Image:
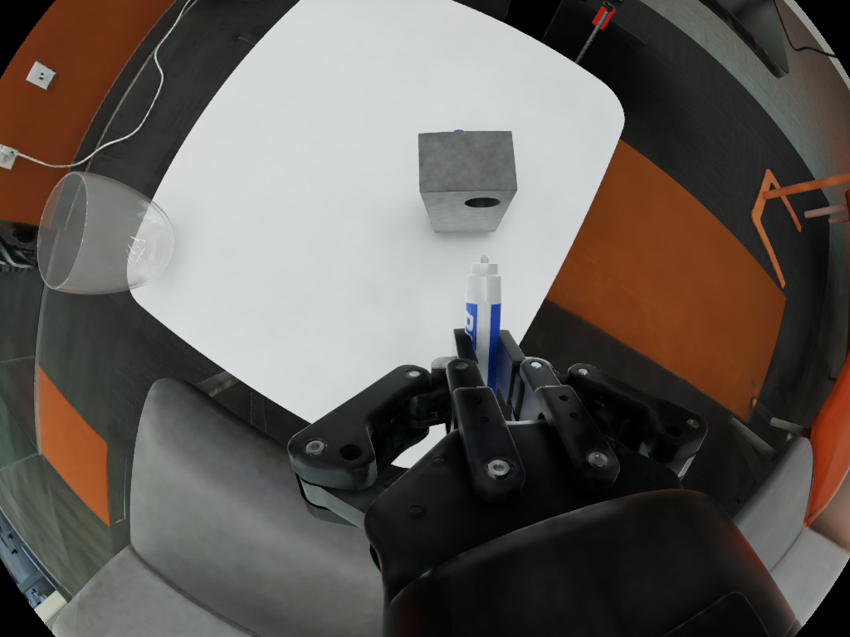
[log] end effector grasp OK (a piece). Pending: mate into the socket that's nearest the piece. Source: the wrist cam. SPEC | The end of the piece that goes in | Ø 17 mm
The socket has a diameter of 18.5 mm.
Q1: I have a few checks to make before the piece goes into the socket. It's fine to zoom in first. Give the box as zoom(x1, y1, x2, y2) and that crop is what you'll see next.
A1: zoom(350, 150, 590, 390)
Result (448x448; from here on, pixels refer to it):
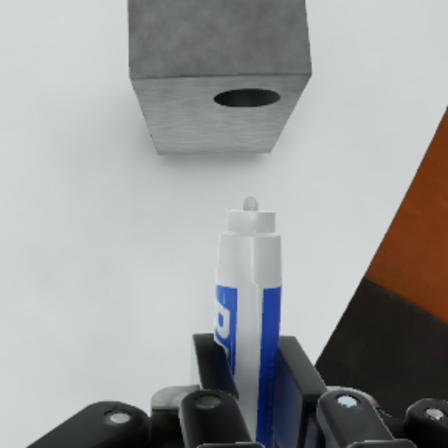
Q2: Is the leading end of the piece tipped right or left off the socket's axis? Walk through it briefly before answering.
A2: Leading end at [250, 196]
50 mm back along its center line: [244, 388]
If it were straight, that would be at [254, 395]
The difference has a component of 9.8 px left
At about 3.86 px/mm, that's 9.8 / 3.86 = 2.5 mm
Its rear end leans asin(2.5 / 50) = 3° that way, so its leading end points right
=> Right
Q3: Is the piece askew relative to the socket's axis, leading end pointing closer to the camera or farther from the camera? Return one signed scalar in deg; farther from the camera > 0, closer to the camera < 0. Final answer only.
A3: -8
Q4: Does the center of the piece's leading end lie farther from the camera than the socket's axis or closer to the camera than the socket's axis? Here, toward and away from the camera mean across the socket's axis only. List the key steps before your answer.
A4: Leading end at [250, 196], socket at [247, 98]
Gap along the axis ≈ 28.9 mm
Pushed straight in, it lands at [245, 85]
Its miss has a component of 12.6 px closer to the camera
Scale that way ≈ 1.08 px/mm
Offset = 12.6 / 1.08 = 11.7 mm
=> Closer
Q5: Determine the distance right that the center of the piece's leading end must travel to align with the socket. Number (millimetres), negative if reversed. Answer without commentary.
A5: +0.2
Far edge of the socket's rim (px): [247, 107]
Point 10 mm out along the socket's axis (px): [249, 133]
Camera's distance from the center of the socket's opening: 17.6 cm
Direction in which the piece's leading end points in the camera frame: [0.00, -0.98, -0.20]
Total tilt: 9°
